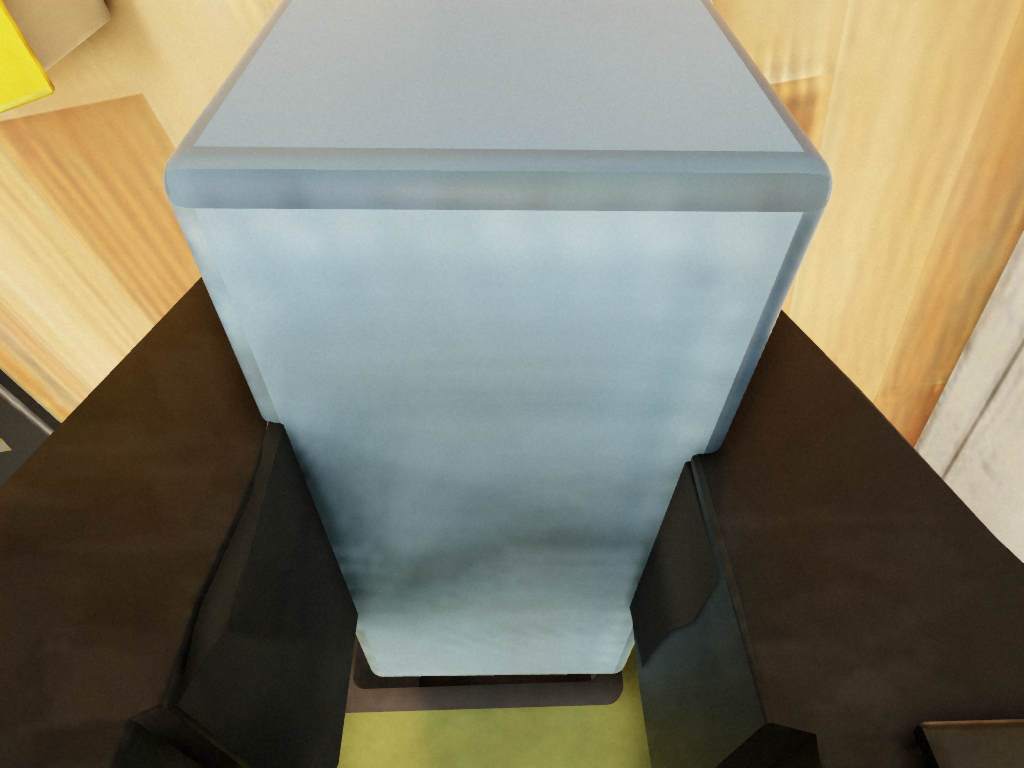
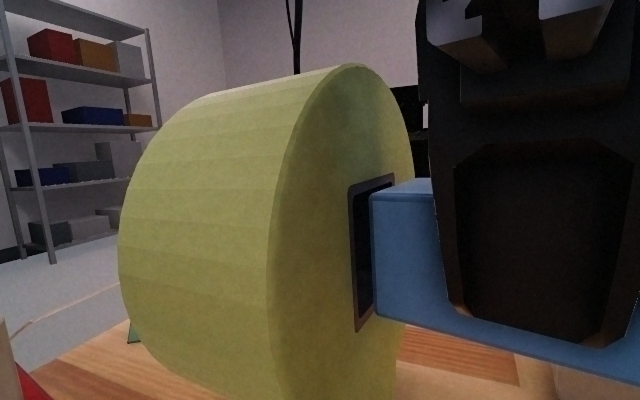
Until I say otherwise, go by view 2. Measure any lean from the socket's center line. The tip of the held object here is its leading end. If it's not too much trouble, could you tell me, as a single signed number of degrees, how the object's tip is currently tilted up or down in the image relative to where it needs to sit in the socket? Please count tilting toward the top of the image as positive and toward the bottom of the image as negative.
+2°
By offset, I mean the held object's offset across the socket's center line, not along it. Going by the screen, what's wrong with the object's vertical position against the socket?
It's high
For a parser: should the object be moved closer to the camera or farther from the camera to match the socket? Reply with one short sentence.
It should be moved farther from the camera.
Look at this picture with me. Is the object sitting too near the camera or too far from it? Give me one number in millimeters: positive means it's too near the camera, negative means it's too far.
+3.8 mm
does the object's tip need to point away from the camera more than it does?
no
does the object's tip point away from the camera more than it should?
yes
